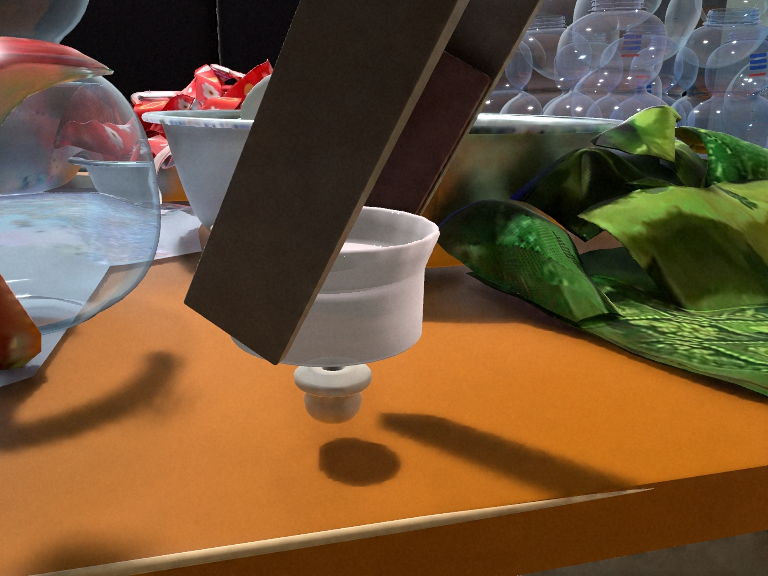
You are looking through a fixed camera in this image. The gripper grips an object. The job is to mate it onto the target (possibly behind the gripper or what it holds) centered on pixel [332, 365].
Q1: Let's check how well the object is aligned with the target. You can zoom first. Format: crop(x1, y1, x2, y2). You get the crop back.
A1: crop(240, 210, 510, 480)
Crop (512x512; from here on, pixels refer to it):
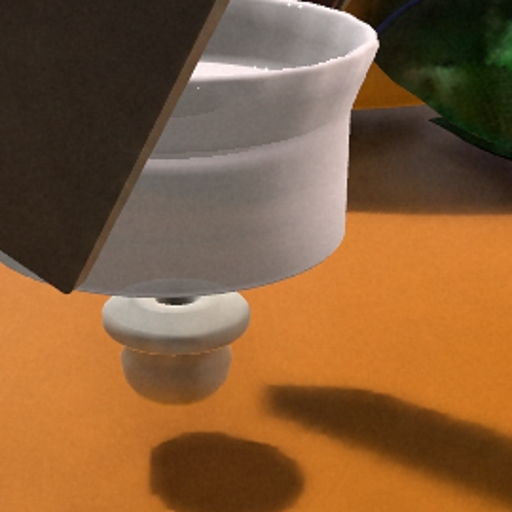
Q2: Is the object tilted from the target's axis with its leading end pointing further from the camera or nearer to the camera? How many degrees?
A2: Further, 1 degree
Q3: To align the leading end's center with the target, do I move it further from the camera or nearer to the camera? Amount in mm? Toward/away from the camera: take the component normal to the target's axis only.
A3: Nearer, 2.3 mm
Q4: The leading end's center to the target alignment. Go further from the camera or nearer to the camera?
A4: Nearer
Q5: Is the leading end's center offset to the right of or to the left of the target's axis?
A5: Left
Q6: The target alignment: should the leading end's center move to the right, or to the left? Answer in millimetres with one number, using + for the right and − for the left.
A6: 1.0
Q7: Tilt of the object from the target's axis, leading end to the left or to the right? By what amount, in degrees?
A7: 0 degrees
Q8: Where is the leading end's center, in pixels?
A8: (165, 224)
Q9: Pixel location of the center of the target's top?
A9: (174, 294)
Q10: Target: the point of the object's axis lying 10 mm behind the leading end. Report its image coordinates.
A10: (164, 141)
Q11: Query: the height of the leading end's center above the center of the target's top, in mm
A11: 7.8 mm
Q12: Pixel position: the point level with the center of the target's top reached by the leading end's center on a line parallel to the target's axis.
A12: (165, 287)
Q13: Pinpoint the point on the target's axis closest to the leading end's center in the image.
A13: (174, 231)
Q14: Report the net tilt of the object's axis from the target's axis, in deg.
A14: 1 degree
